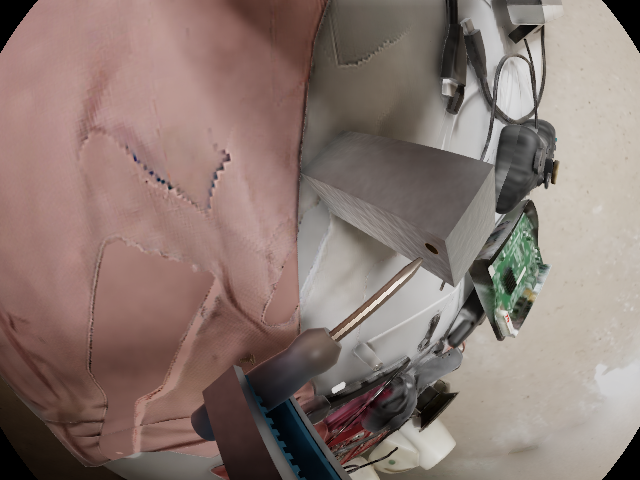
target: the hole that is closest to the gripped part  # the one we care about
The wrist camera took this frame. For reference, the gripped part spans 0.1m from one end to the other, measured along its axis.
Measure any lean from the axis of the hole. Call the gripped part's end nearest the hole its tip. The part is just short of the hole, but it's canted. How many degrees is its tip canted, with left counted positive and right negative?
-8°
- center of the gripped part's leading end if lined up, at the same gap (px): (428, 252)

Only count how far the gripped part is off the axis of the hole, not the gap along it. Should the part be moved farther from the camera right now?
No

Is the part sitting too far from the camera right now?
Yes
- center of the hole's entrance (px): (431, 248)

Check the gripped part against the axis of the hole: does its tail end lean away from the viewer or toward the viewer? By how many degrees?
away, 1°

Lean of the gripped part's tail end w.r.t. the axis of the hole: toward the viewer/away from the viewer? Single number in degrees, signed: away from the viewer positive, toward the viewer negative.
+1
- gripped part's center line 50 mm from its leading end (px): (299, 363)
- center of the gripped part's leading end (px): (422, 258)
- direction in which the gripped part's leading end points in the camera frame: [0.75, -0.66, 0.02]
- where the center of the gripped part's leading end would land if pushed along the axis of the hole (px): (425, 254)
